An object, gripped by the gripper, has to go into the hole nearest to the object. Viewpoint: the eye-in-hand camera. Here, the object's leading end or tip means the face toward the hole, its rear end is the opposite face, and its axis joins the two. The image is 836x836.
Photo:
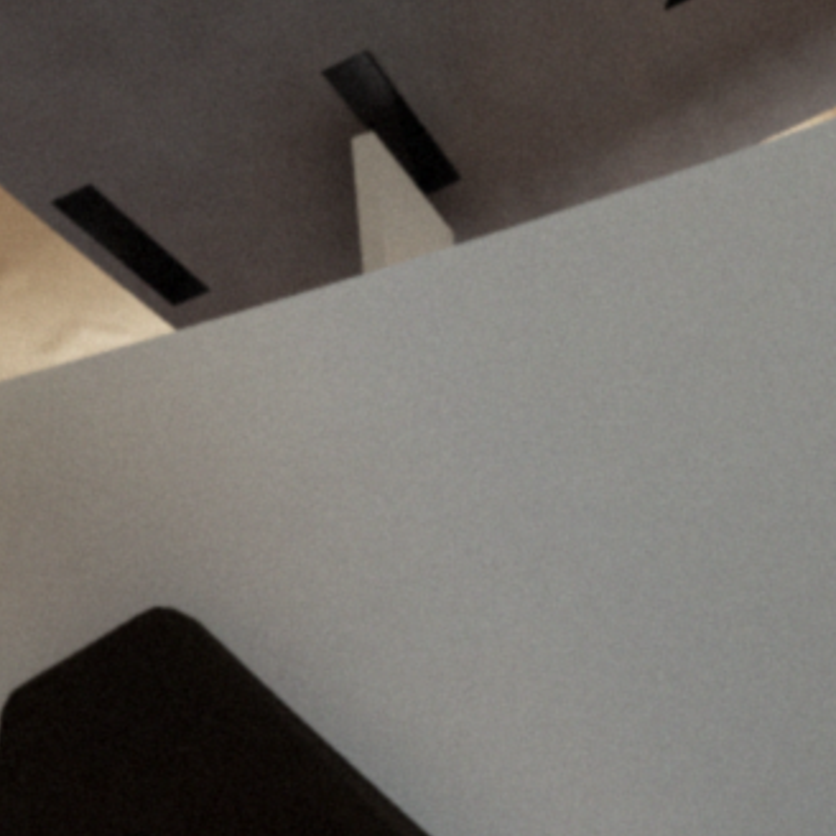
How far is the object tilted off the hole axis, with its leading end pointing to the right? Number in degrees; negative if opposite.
6.3
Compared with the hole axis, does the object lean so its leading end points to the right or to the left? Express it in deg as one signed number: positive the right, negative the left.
6.3
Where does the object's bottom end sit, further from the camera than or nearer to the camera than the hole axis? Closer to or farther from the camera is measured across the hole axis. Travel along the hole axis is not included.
Further
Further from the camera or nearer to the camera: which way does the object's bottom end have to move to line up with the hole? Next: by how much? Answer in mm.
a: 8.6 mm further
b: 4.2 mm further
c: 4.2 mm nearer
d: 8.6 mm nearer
d
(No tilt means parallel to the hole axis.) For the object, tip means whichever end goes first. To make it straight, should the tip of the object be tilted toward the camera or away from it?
The tip should be tilted 3.4° away from the camera.
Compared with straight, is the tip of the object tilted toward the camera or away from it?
The tip is tilted 3.4° toward the camera.
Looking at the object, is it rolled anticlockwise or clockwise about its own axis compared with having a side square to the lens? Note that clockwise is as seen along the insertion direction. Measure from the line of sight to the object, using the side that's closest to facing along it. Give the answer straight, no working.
Anticlockwise
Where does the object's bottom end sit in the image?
[404, 186]
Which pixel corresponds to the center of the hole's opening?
[396, 128]
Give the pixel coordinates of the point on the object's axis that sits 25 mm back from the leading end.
[427, 377]
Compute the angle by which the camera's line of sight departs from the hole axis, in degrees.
49.9
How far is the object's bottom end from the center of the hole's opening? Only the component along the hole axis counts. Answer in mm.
1.7 mm
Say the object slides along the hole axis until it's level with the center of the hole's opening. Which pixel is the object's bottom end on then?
[401, 175]
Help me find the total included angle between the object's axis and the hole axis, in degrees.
7.2
